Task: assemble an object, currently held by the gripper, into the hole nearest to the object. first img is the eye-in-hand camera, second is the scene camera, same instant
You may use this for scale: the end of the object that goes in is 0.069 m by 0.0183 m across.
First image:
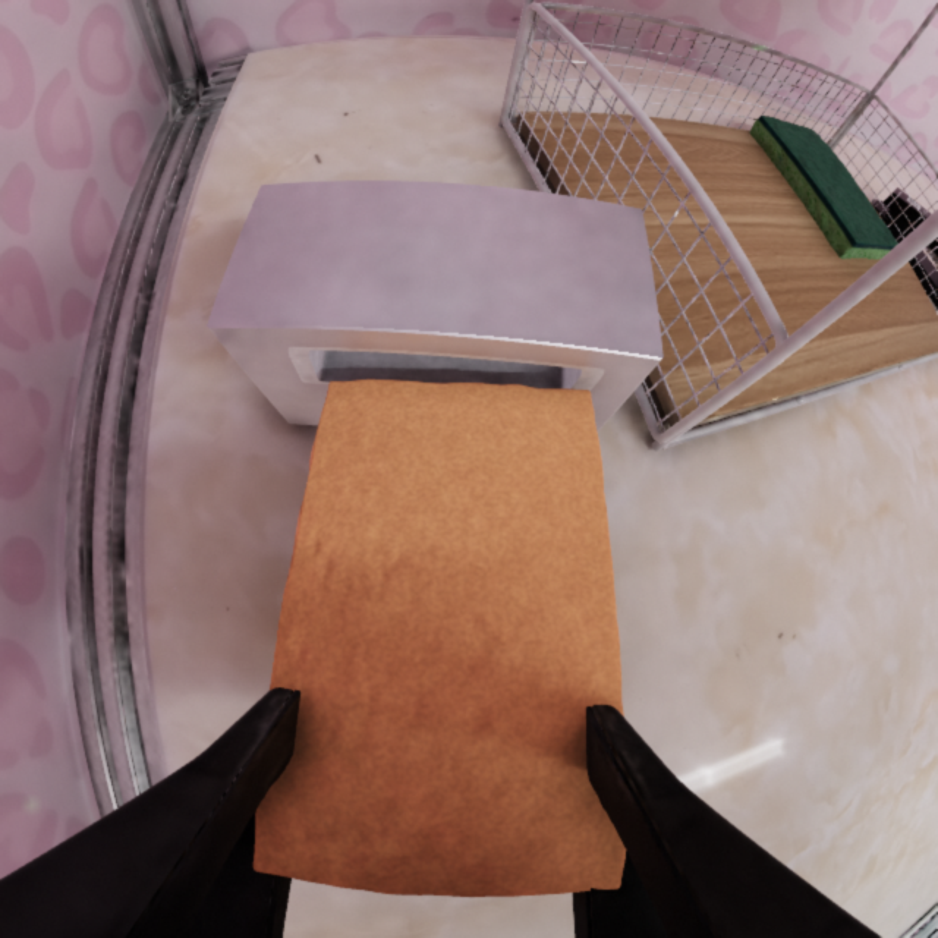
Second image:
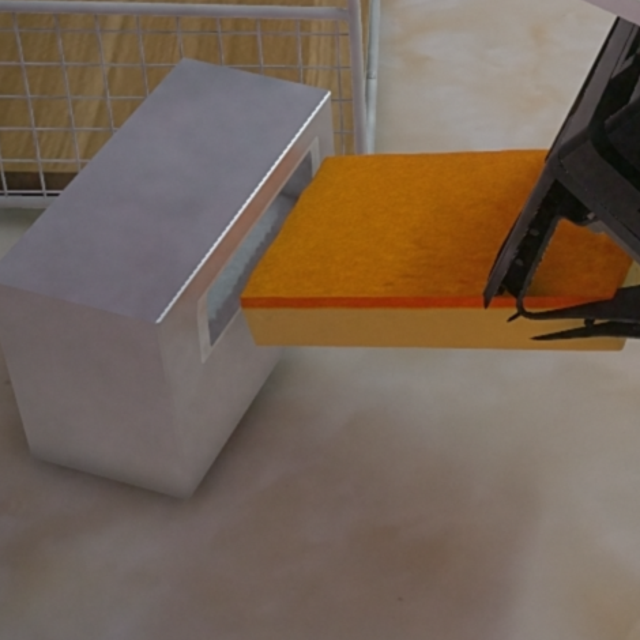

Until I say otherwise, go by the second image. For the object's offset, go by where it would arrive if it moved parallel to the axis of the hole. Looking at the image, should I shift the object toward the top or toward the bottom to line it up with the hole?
Shift it toward the bottom of the image.

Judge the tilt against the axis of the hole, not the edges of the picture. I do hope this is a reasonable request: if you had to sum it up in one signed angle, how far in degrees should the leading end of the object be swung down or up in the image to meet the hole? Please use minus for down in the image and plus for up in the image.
+12°

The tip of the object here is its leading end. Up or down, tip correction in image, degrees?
Up 12°

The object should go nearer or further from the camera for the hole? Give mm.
Nearer, 5 mm.

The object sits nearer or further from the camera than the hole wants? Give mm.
Further, 5 mm.

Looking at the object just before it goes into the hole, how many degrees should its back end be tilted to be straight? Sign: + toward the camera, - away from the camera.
-10°
